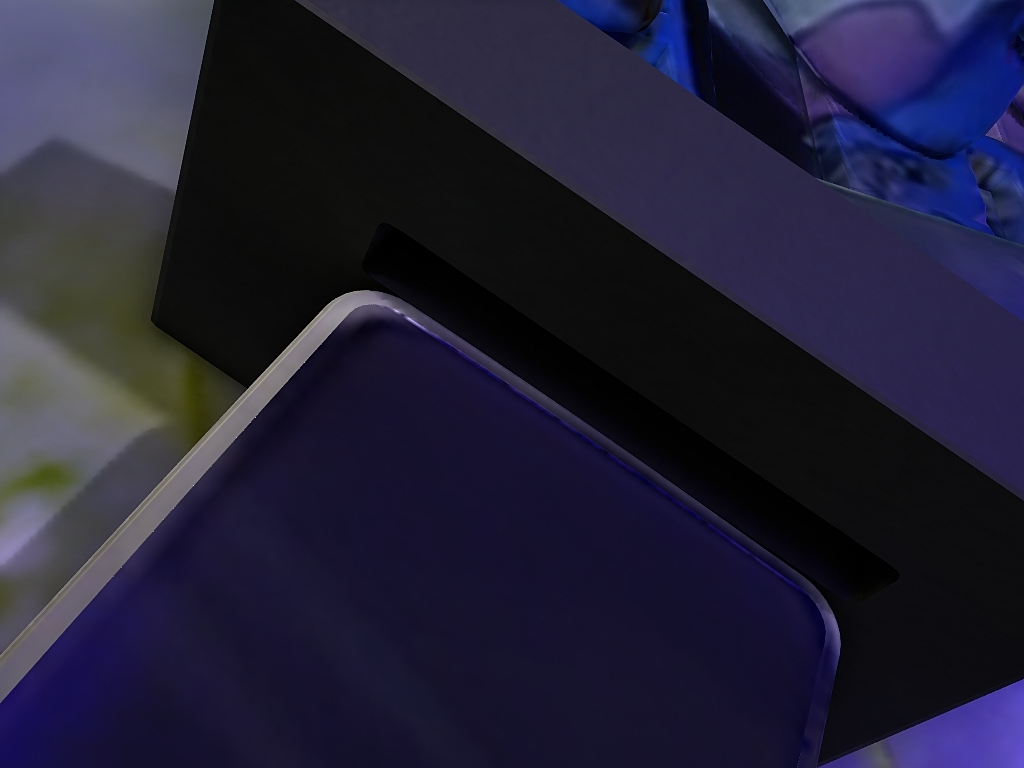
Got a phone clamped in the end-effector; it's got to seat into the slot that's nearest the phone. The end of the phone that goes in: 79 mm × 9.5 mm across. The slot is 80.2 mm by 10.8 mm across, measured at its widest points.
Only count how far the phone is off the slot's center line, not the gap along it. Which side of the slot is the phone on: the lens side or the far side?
the far side
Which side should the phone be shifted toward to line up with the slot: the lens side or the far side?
the lens side
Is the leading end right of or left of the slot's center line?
left
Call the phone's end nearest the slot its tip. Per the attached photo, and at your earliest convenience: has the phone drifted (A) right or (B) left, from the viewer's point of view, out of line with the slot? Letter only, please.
B
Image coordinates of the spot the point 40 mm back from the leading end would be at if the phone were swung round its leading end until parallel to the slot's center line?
[458, 700]
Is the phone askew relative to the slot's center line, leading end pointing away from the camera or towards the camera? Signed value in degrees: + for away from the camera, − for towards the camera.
5
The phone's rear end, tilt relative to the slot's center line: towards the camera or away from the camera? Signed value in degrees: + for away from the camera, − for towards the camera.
-5
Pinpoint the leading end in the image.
[594, 454]
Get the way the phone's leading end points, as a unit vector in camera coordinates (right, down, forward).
[0.38, -0.60, 0.71]
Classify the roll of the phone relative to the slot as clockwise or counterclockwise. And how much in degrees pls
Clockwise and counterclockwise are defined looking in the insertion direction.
clockwise, 1 degree
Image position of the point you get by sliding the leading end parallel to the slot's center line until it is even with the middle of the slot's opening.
[599, 445]
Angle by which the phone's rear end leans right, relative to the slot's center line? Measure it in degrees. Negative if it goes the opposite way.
1
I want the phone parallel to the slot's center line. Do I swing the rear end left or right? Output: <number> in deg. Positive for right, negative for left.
-1
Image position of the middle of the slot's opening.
[625, 418]
